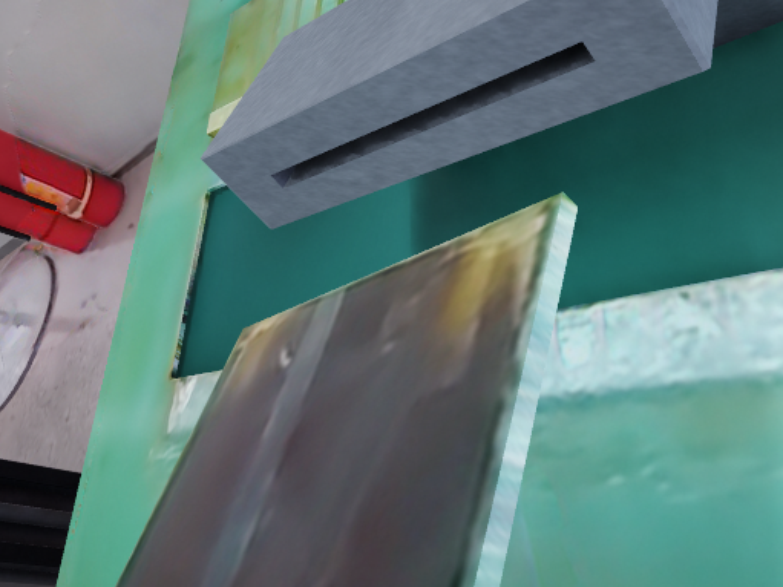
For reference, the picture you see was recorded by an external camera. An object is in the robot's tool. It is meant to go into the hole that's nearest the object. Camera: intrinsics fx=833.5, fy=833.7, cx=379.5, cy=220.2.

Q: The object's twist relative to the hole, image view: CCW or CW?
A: CCW

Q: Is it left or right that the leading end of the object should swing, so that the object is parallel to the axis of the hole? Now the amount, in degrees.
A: 1 deg right

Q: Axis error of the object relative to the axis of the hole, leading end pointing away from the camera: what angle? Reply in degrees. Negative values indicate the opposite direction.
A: 0
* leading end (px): [380, 278]
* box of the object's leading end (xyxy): [244, 191, 577, 336]
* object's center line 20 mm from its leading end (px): [336, 390]
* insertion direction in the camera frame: [0.32, -0.70, 0.64]
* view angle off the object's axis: 55 deg
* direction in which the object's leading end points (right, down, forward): [0.30, -0.72, 0.63]
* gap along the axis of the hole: 32.7 mm
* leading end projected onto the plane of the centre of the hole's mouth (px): [438, 138]
